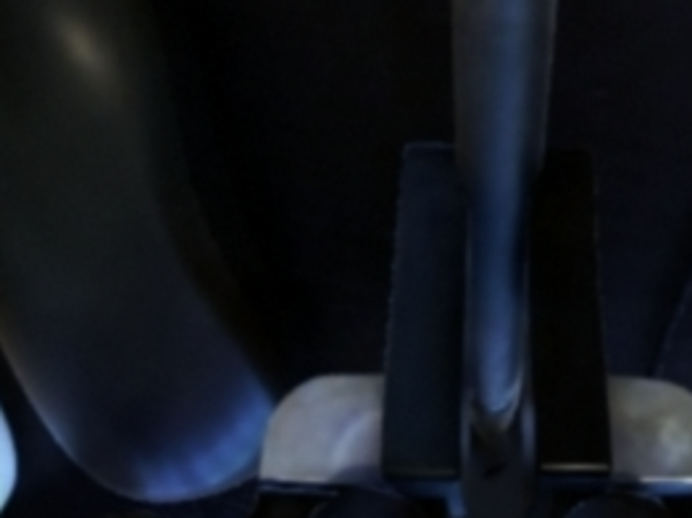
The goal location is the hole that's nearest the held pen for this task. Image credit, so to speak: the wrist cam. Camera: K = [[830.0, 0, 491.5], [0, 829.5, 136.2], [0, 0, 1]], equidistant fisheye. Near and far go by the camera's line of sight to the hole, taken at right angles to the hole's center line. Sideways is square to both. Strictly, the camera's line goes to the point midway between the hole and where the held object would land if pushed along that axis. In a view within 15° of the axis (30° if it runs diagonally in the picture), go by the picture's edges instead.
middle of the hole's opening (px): [480, 450]
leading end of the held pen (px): [490, 432]
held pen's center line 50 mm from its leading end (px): [495, 288]
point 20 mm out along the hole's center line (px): [460, 417]
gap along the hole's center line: 2.8 mm
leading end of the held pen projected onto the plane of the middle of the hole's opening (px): [493, 436]
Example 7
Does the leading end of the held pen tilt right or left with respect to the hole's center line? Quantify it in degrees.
left, 11°
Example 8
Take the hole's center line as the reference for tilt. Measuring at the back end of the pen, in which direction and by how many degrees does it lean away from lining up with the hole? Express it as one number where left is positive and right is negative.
-11°
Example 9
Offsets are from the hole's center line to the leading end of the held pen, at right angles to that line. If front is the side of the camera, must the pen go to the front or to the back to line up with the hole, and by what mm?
To the front, 1.1 mm.
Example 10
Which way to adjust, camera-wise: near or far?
Near.
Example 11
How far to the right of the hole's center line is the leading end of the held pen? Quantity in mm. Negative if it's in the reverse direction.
3.2
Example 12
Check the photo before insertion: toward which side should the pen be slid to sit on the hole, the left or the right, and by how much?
The left, 3.2 mm
